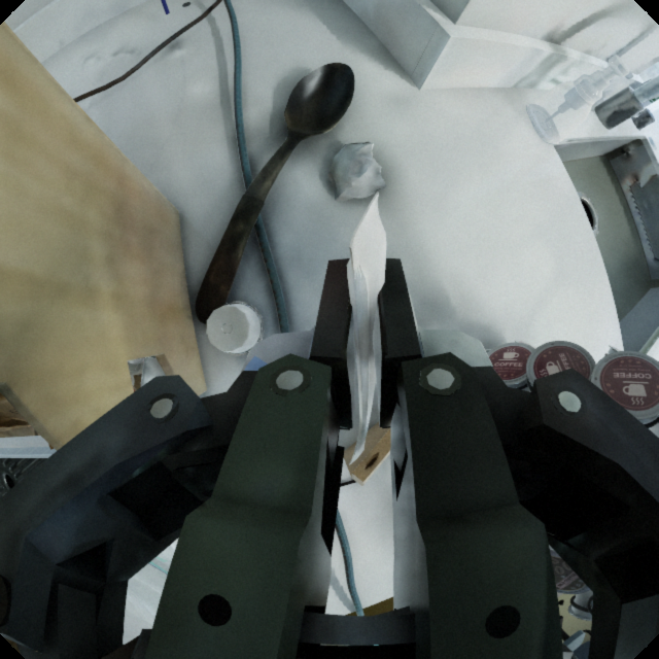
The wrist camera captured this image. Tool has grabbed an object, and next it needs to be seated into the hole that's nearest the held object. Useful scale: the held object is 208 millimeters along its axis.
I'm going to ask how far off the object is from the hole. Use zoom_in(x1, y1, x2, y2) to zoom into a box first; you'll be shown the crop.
zoom_in(300, 380, 410, 490)
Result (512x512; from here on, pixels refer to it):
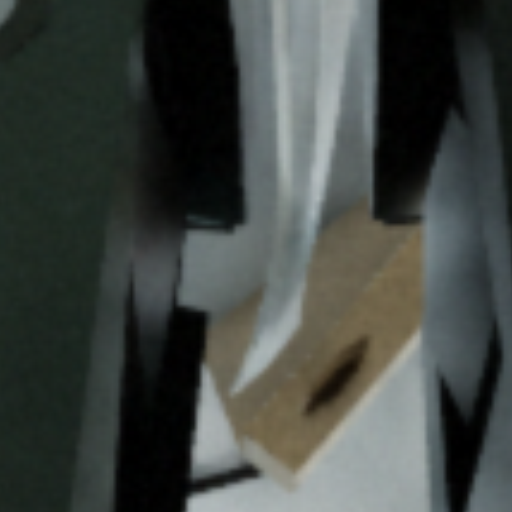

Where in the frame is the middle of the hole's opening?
(336, 376)

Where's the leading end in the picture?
(265, 362)

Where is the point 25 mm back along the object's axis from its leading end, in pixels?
(266, 337)

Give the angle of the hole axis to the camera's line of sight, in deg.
13

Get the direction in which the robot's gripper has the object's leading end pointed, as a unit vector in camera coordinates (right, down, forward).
[0.08, 0.54, 0.84]

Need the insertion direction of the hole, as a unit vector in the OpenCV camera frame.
[0.07, 0.60, 0.80]

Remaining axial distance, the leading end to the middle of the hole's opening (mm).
Hard to tell from nearly end-on: about 0 to 20 mm. A side view would settle it.

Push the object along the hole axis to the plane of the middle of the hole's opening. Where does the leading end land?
(265, 365)

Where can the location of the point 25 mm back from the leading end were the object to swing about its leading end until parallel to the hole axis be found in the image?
(268, 325)

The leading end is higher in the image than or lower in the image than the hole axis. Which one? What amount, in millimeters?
2.4 mm higher

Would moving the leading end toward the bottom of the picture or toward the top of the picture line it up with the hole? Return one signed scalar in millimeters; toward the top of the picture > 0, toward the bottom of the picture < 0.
-2.4

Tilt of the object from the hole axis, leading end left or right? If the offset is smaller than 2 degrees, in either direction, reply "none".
none

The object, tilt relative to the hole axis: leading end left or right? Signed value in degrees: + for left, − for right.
-1

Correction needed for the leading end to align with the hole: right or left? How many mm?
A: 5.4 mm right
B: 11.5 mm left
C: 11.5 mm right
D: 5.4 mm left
C

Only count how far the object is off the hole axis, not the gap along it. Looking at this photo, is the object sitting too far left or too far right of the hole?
It's sitting too far left.

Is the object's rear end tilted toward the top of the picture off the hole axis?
No

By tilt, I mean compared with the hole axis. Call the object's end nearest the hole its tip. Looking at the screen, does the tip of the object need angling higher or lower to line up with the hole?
Lower
